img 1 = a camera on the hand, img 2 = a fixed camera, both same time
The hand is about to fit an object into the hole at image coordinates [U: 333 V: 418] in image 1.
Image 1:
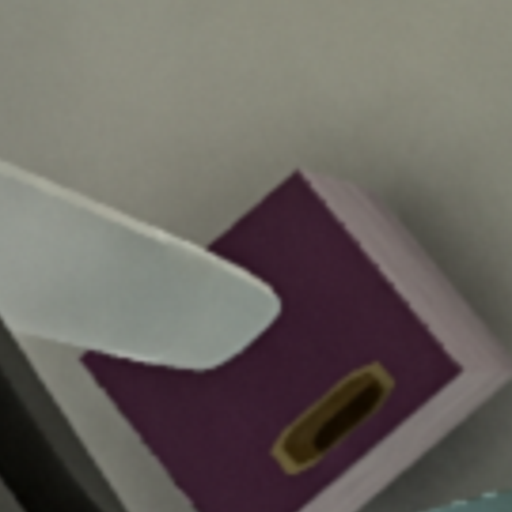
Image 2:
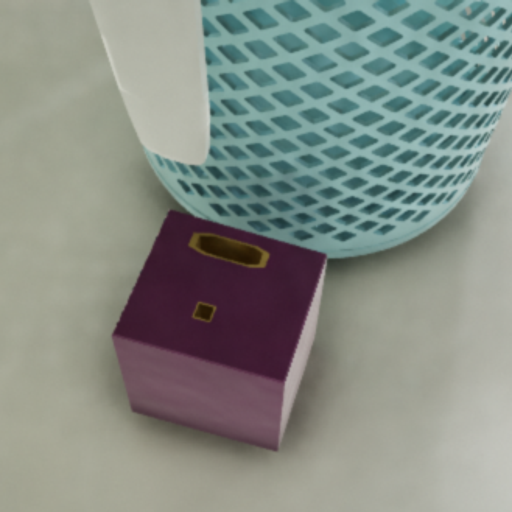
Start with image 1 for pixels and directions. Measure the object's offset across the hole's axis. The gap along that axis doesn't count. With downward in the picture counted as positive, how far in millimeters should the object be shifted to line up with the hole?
+8.1 mm
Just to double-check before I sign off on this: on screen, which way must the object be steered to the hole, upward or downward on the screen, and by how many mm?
Downward, 8.1 mm
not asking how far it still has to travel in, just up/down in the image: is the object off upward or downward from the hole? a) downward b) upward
b
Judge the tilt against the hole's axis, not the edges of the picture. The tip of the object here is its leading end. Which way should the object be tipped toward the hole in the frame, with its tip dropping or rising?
rising
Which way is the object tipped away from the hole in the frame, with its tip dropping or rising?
dropping
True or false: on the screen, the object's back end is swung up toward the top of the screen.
True
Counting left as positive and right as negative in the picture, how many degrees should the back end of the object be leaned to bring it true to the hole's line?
-7.2°
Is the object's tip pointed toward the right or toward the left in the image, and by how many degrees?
Toward the right, 7.2°
